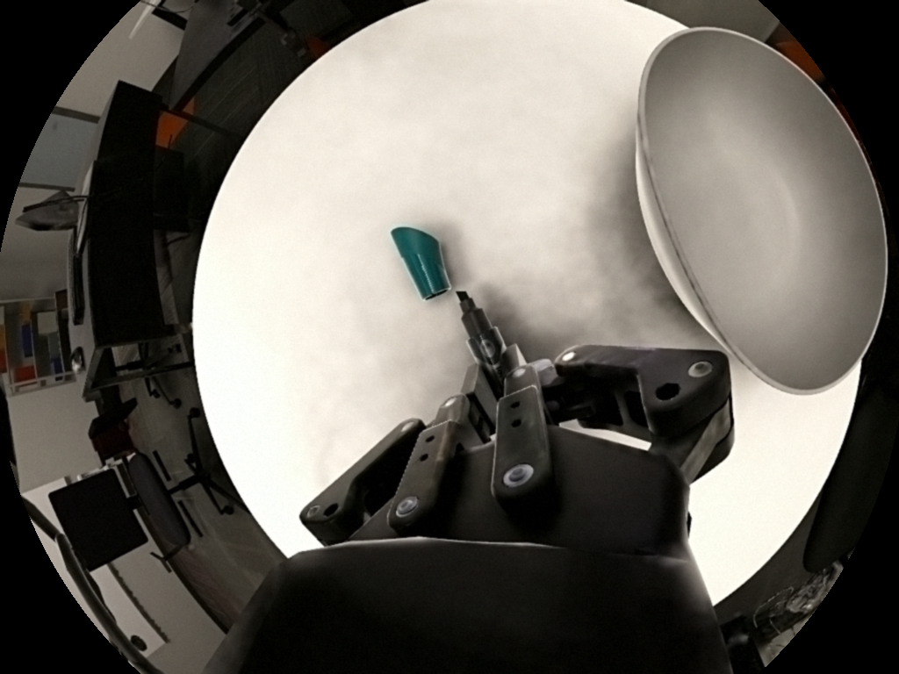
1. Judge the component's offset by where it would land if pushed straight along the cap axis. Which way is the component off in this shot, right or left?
It's off to the right.
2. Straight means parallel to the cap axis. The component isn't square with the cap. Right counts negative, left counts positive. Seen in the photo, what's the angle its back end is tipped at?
-2.0°
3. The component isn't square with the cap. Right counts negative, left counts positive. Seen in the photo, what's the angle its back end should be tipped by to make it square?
2.0°
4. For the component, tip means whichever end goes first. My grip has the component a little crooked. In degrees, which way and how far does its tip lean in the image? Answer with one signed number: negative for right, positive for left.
2.0°
